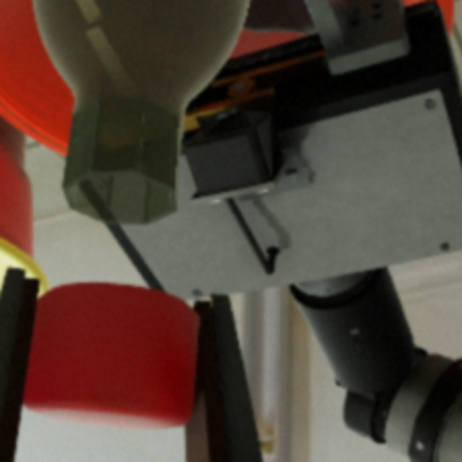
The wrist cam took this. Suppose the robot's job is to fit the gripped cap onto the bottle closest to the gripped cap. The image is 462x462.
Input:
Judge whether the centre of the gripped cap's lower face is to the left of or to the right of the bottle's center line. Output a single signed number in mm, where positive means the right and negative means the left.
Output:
+1
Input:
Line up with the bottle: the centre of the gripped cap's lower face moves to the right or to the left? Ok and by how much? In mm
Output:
Left, 1 mm
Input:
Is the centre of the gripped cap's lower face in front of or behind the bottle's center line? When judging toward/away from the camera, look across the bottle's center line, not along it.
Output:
In front
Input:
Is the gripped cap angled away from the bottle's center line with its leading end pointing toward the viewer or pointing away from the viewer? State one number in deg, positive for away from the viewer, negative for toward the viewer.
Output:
-5
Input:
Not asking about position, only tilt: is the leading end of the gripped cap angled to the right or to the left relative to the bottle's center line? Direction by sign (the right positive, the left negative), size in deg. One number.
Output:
+1
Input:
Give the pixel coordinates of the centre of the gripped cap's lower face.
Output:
(118, 303)
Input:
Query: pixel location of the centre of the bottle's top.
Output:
(120, 200)
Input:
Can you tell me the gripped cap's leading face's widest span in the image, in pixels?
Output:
158 px
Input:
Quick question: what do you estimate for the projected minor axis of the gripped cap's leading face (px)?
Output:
41 px
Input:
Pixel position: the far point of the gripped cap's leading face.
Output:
(116, 322)
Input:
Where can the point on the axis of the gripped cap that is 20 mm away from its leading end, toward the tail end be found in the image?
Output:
(106, 405)
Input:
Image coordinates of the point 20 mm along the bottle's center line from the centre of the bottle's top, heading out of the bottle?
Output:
(112, 285)
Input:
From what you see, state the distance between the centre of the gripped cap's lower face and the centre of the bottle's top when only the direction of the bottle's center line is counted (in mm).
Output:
27 mm
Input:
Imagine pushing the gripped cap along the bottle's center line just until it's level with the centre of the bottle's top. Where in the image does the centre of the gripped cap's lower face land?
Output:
(128, 184)
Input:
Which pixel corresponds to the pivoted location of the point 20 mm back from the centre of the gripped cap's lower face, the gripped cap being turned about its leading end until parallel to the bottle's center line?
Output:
(108, 404)
